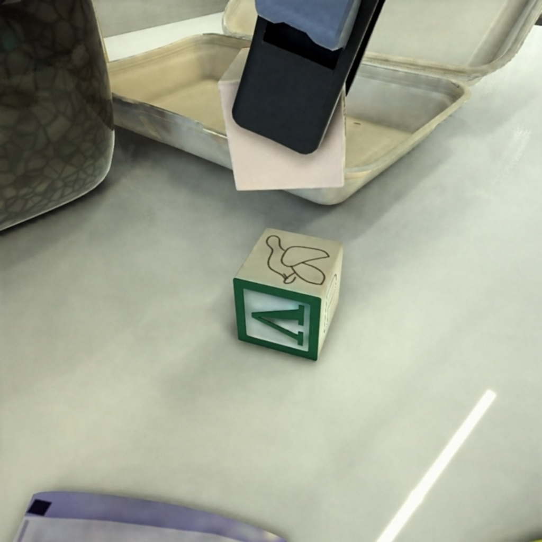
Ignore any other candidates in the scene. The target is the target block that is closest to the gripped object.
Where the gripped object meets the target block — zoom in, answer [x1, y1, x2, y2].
[180, 90, 450, 360]
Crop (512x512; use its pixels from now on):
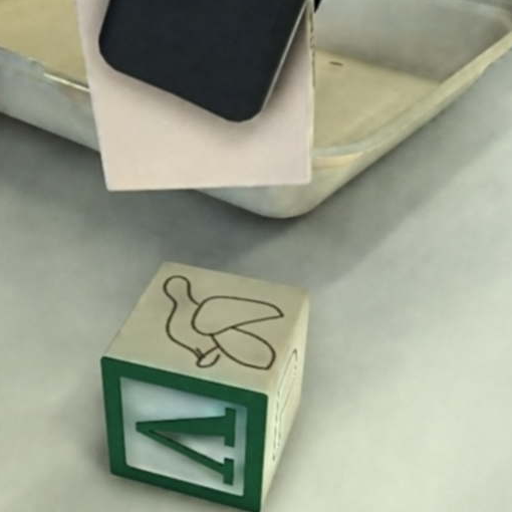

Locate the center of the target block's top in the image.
[210, 321]

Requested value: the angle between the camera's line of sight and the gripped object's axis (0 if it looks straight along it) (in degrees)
64

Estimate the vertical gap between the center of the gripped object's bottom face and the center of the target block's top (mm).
35.3

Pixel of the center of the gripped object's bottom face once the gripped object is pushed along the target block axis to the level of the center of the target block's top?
[214, 321]

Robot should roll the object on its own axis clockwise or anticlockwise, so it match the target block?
clockwise

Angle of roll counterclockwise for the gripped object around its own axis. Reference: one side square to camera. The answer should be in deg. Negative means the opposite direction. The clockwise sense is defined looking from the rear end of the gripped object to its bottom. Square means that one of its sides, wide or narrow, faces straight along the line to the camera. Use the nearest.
-8

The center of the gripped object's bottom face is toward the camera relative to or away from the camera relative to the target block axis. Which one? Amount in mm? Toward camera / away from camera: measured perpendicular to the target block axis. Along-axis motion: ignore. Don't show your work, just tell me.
0.0 mm

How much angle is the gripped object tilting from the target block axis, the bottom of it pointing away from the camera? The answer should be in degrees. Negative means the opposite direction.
-1

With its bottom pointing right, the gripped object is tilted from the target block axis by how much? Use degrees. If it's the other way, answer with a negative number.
6
